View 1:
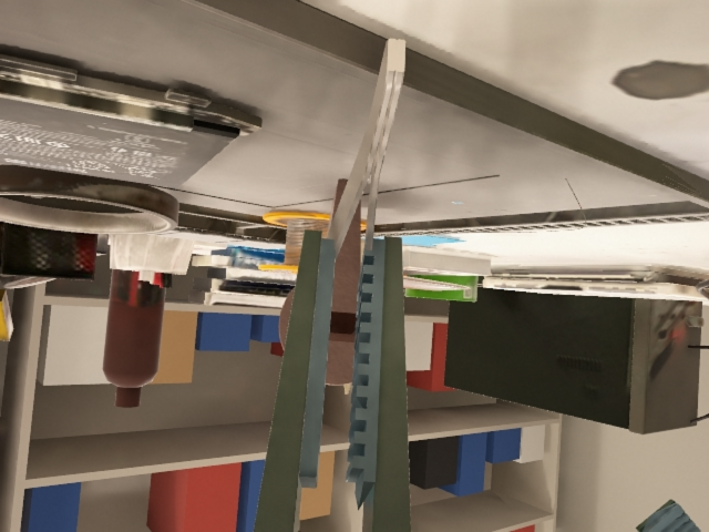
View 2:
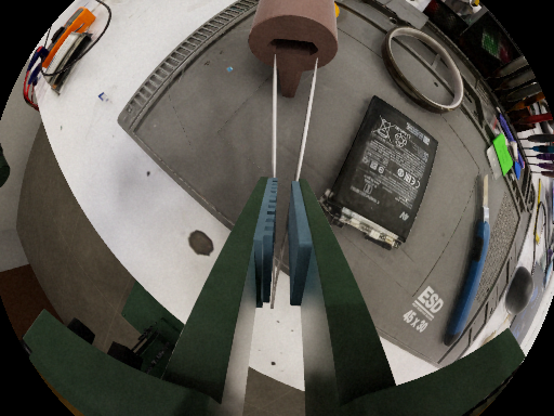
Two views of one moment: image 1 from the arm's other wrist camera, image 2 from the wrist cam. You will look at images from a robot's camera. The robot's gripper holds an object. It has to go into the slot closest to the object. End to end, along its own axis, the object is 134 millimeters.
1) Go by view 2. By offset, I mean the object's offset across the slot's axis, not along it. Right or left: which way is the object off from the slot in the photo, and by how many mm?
Right, 2 mm
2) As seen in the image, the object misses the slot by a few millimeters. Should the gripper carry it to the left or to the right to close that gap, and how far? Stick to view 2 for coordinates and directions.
To the left, 2 mm
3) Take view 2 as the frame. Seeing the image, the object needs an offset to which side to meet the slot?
The left
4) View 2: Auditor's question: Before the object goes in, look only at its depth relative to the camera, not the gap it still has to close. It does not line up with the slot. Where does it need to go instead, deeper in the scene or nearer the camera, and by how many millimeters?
Nearer the camera, 3 mm
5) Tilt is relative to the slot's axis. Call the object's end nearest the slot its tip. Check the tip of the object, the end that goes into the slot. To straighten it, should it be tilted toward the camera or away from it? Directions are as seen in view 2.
Away from it
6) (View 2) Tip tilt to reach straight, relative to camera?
16° away from the camera.
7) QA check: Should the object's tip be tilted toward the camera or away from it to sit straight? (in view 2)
The tip should be tilted 16° away from the camera.
